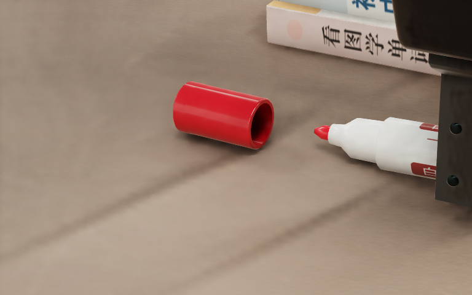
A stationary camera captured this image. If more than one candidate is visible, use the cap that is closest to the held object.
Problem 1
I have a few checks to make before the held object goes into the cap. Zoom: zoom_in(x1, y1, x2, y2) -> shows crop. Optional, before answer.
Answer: zoom_in(210, 0, 420, 210)
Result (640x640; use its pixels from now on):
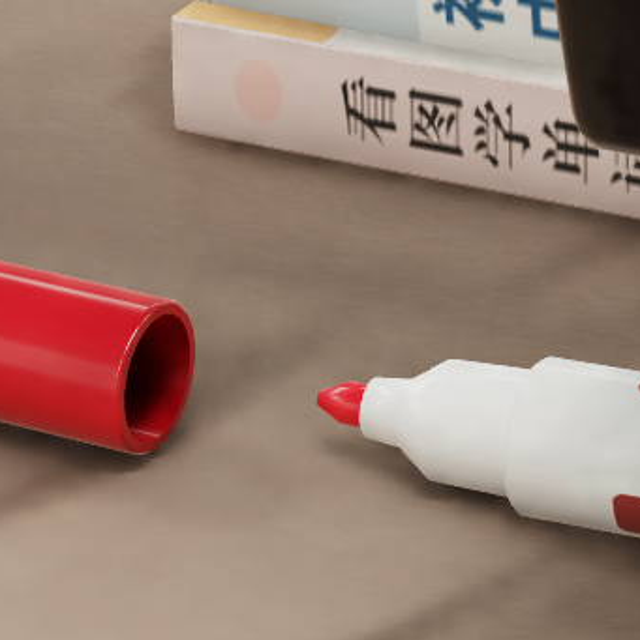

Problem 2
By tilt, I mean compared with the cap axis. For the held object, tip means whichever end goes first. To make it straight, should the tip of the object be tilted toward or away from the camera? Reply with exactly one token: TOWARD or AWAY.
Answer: AWAY
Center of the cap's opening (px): [157, 378]

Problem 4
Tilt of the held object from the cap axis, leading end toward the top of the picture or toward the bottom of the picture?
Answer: Down

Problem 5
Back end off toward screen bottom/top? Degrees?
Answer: Toward screen top, 3°
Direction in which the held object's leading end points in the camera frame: [-0.89, -0.16, 0.43]
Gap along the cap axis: 14.9 mm
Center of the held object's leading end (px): [319, 398]
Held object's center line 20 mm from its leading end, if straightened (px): [492, 438]
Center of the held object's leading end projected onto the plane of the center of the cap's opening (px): [195, 369]

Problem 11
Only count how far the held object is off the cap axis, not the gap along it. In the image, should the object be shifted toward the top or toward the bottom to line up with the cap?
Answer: Toward the bottom

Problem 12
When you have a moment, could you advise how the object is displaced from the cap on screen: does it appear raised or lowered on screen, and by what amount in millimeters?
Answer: Raised, 1.8 mm
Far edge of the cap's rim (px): [186, 384]

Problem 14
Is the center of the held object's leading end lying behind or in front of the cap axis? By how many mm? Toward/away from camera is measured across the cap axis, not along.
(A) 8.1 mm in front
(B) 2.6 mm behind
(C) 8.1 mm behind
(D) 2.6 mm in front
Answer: C
